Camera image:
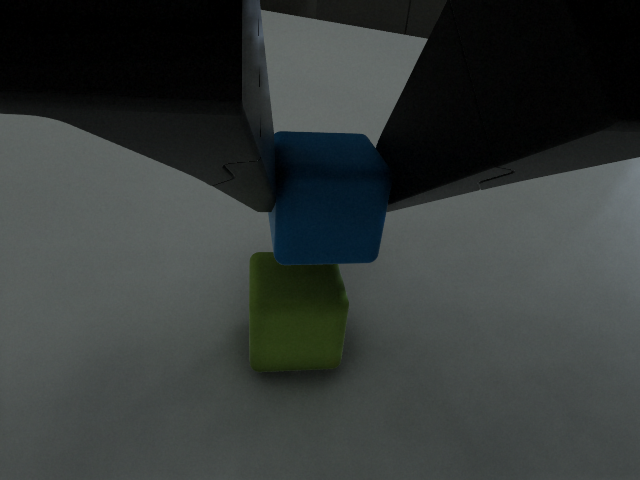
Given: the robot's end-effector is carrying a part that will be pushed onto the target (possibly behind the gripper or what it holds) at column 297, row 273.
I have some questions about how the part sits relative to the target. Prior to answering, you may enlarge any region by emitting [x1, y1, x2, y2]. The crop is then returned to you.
[220, 110, 510, 400]
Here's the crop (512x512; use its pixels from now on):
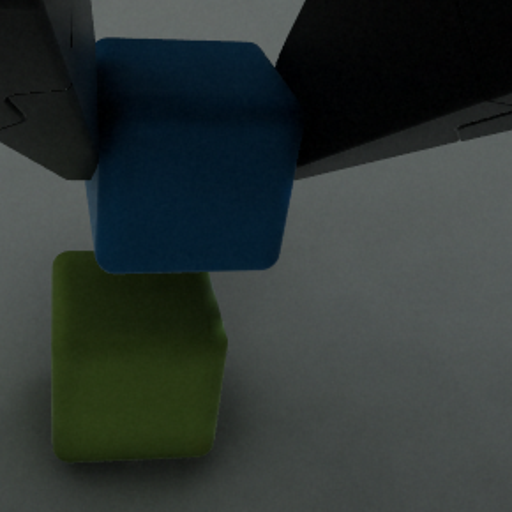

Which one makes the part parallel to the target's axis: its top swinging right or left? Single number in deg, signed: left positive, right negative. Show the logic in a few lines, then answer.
Leading end at (175, 230)
20 mm back along its center line: (188, 109)
If it were straight, that would be at (186, 109)
The difference has a component of 1.5 px right
At about 7.14 px/mm, that's 1.5 / 7.14 = 0.2 mm
Its top leans asin(0.2 / 20) = 1° that way, so its leading end points left
Answer: 1

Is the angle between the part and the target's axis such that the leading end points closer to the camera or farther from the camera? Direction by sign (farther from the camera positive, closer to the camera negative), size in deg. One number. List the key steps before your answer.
If it were straight, the part would be seen about 58° from end-on
It's seen about 58° from end-on
Its top leans 58 - 58 = 0°
Answer: 0

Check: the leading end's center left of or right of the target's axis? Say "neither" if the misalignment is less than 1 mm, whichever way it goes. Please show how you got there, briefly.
Leading end at (175, 230), target at (136, 288)
Gap along the axis ≈ 11.2 mm
Pushed straight on, it lands at (170, 289)
Its miss has a component of 34.1 px right
Scale that way ≈ 6.24 px/mm
Offset = 34.1 / 6.24 = 5.5 mm
Answer: right

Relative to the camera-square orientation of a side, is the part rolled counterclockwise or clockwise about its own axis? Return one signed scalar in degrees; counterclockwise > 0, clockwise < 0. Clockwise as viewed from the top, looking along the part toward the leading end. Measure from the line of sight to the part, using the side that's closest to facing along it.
12

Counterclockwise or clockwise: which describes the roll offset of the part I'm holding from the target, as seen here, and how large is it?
Counterclockwise, 2°.

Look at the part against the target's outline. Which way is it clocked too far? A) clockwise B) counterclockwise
B

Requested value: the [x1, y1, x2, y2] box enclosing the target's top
[55, 245, 228, 341]

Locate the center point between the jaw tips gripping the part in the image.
(163, 157)

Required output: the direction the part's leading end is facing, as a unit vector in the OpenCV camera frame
[-0.09, 0.84, 0.53]

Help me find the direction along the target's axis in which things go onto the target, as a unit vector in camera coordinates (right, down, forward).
[-0.08, 0.85, 0.53]
